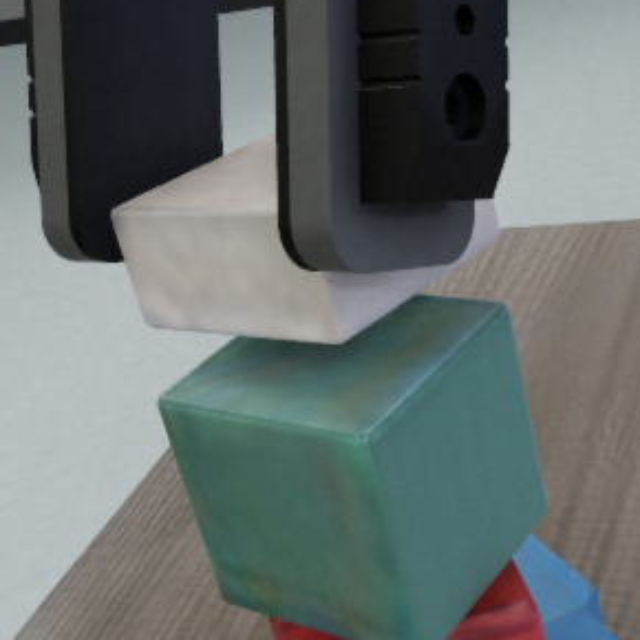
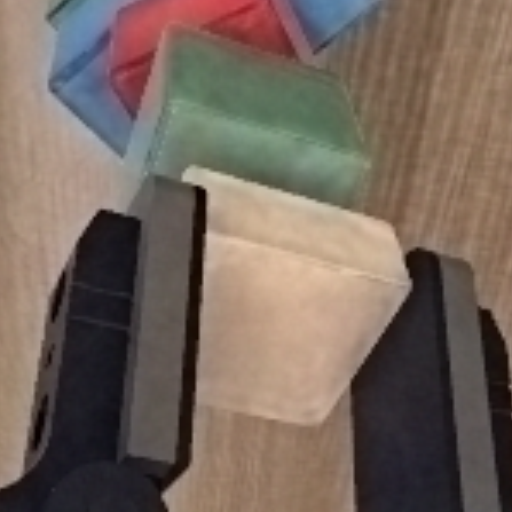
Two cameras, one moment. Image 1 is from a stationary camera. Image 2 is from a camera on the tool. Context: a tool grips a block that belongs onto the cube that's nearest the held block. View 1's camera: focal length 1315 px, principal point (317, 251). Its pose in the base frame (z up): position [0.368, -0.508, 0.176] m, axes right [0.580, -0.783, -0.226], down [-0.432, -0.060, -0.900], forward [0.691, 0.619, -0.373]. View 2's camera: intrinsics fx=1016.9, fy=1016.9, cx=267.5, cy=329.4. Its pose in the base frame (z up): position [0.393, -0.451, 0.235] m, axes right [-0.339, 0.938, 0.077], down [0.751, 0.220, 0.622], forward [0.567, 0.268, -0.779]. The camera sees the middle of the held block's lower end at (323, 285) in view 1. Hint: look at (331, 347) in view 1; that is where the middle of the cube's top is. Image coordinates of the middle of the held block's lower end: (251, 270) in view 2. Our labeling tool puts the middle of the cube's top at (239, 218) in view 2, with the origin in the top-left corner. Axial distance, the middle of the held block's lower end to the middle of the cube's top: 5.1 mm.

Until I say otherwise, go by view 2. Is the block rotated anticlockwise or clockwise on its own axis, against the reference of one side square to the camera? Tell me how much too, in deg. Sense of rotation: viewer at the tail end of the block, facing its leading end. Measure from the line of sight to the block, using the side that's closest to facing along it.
Clockwise, 30 deg
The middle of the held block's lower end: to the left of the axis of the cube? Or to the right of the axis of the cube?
Right
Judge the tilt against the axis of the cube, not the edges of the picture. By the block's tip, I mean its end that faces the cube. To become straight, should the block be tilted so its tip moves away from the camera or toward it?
It should be tilted so its tip moves away from the camera.
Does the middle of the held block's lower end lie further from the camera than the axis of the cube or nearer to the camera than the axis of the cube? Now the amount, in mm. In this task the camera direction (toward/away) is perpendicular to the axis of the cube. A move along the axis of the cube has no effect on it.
Further, 5.6 mm
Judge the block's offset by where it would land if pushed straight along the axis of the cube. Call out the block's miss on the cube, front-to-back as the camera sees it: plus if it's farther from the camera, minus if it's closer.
+5.6 mm
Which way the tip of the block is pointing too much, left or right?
It points too much to the left.
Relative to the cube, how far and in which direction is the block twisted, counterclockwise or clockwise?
It's twisted 3° clockwise.
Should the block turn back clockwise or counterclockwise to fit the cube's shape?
counterclockwise
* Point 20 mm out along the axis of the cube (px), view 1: (288, 181)
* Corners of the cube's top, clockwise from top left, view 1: (145, 397), (302, 277), (515, 297), (368, 438)
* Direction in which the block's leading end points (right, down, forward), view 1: [0.25, 0.93, 0.29]
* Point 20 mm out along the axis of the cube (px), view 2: (248, 302)
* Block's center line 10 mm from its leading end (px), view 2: (259, 317)
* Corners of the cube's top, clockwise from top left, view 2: (165, 97), (377, 159), (301, 320), (109, 274)
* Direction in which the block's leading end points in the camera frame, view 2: [-0.12, -0.68, 0.72]
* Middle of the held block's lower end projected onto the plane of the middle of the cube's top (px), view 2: (249, 250)
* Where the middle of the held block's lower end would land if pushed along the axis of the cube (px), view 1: (333, 324)
